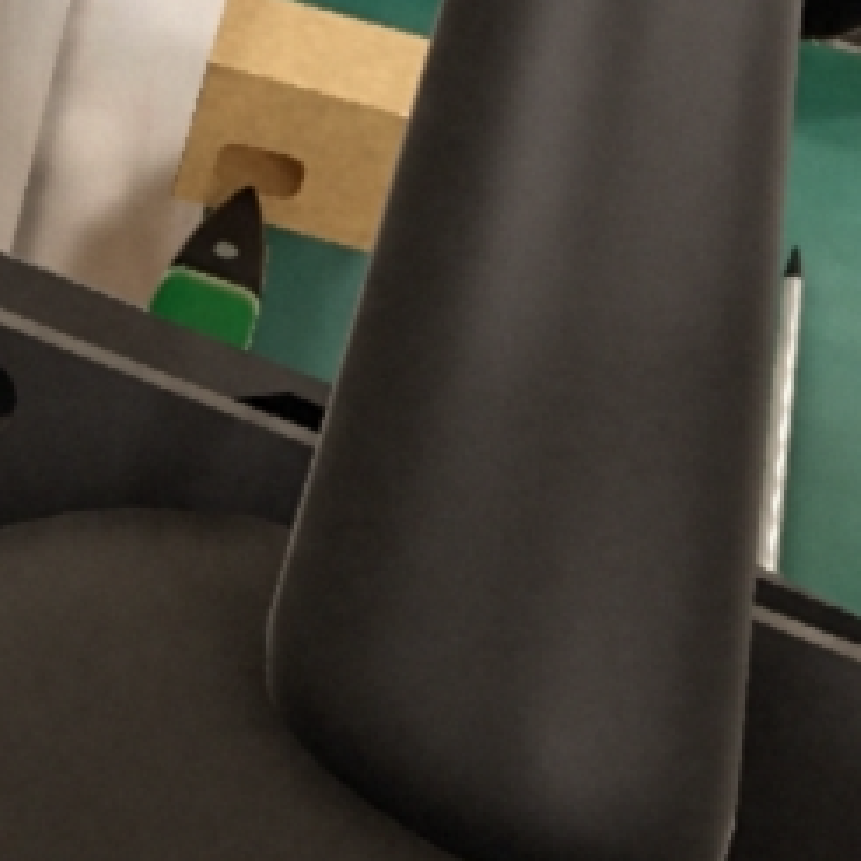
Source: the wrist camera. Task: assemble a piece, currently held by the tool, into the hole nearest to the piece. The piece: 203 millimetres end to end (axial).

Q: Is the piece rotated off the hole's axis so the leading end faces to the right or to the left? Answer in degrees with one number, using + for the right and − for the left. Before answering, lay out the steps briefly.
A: Leading end at (250, 190)
30 mm back along its center line: (219, 270)
If it were straight, that would be at (236, 275)
The difference has a component of 17.6 px to the left
At about 4.6 px/mm, that's 17.6 / 4.6 = 3.8 mm
Its tail end leans asin(3.8 / 30) = 7° that way, so its leading end points to the right
Final answer: 7
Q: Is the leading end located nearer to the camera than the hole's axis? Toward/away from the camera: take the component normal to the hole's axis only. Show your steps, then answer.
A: Leading end at (250, 190), hole at (259, 171)
Gap along the axis ≈ 1.1 mm
Pushed straight in, it lands at (251, 187)
Its miss has a component of 17.5 px further from the camera
Scale that way ≈ 3.22 px/mm
Offset = 17.5 / 3.22 = 5.4 mm
Final answer: No
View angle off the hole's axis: 37 degrees
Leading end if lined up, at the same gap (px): (259, 173)
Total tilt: 7 degrees
